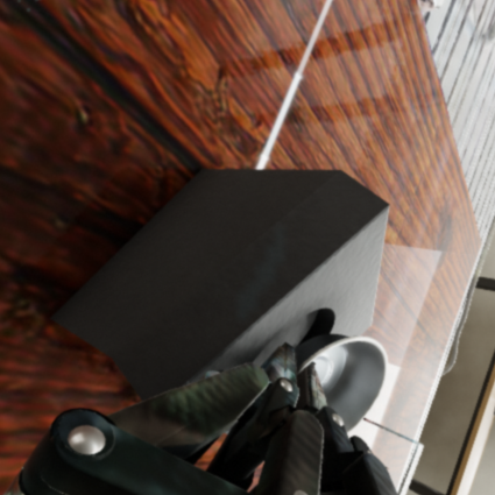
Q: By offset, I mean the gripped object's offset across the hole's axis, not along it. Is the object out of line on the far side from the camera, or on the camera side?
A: On the far side from the camera, 11.5 mm.
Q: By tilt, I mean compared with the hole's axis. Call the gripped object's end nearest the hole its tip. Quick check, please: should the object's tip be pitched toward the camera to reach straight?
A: Yes
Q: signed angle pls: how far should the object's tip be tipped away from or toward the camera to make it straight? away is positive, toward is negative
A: -23°
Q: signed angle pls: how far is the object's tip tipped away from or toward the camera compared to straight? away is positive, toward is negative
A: +23°
